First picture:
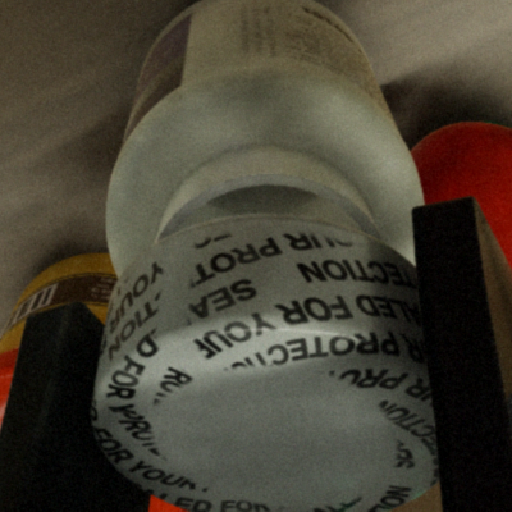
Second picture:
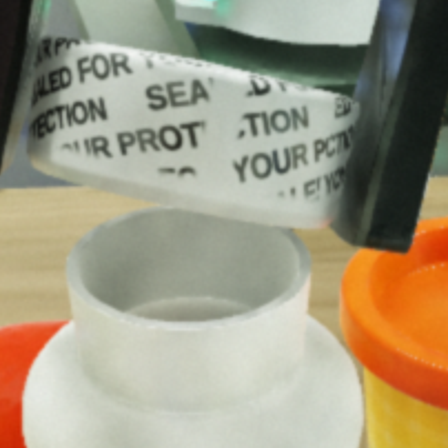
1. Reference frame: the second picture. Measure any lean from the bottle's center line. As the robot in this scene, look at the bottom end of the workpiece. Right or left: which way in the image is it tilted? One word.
left
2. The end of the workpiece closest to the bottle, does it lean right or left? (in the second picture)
It leans left.
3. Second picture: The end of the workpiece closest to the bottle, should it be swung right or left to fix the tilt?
It should be swung right.
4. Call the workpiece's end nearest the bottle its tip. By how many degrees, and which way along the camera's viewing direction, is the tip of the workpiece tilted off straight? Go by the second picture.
23° toward the camera
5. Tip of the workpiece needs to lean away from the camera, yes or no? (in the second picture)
Yes
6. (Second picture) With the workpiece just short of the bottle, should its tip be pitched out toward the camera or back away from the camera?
Back away from the camera
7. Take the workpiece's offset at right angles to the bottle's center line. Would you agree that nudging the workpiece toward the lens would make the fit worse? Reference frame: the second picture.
Yes
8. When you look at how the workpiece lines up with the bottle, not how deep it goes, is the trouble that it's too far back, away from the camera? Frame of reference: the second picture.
No
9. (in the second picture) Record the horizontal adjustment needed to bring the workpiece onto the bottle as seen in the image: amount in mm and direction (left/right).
1 mm right
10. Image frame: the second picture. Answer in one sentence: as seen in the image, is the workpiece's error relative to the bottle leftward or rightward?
Its error is leftward.
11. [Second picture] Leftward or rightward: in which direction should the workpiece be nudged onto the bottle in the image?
Rightward
